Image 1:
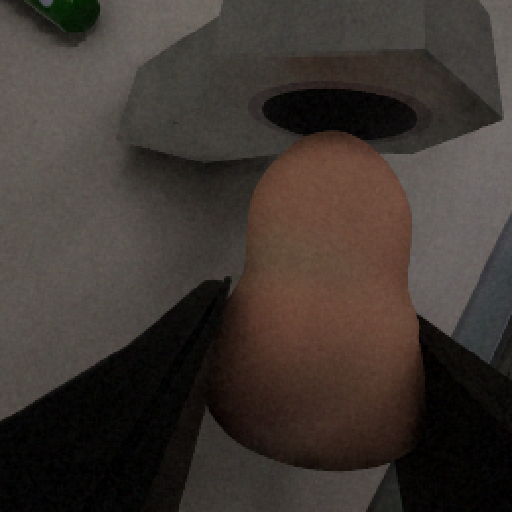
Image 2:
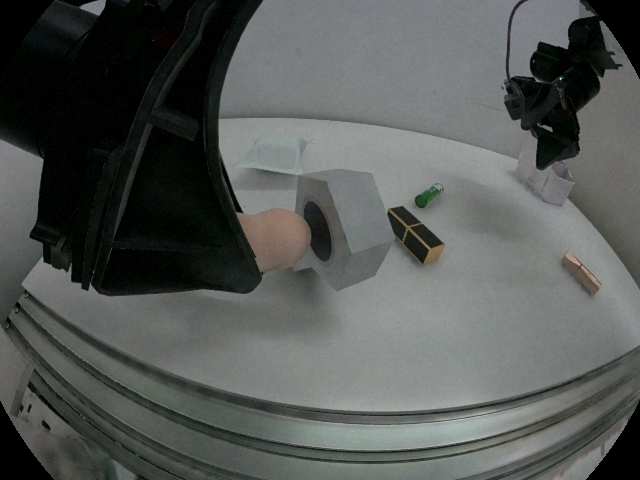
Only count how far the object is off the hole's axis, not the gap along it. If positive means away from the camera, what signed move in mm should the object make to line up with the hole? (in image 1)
+2 mm
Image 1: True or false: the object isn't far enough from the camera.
True
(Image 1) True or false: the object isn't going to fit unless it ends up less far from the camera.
False
